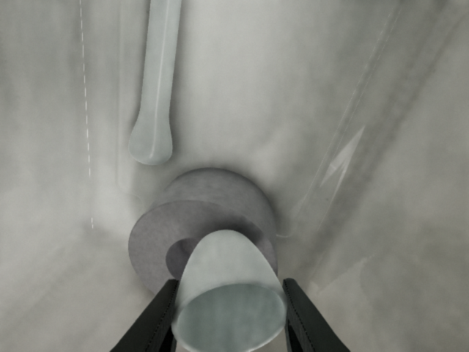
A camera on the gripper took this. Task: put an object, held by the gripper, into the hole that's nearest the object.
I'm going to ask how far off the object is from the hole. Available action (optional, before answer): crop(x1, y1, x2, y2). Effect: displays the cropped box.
crop(90, 120, 300, 330)
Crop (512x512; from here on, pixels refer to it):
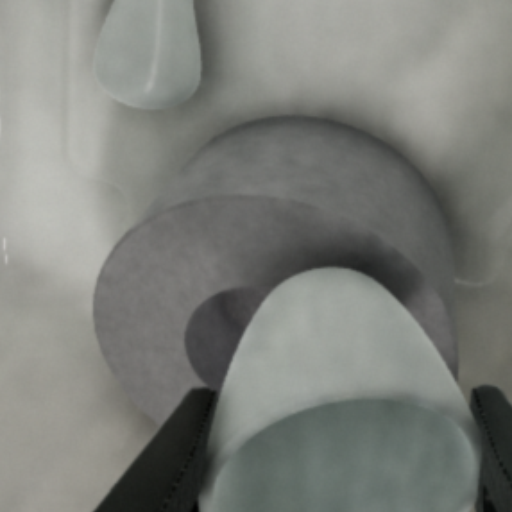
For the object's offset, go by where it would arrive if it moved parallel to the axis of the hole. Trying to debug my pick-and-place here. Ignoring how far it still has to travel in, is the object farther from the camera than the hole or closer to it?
Closer
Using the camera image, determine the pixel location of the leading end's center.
[325, 317]
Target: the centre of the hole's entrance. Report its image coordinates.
[269, 356]
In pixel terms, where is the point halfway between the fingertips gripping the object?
[347, 410]
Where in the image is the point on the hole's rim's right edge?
[354, 381]
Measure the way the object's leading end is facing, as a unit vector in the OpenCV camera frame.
[-0.14, -0.42, 0.90]
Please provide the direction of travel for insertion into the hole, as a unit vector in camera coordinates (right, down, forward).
[0.13, -0.42, 0.90]
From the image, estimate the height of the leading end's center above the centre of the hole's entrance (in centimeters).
0.49
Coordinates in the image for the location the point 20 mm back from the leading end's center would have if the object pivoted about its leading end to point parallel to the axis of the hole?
[305, 396]
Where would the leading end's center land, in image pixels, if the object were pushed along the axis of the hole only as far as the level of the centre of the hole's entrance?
[329, 301]
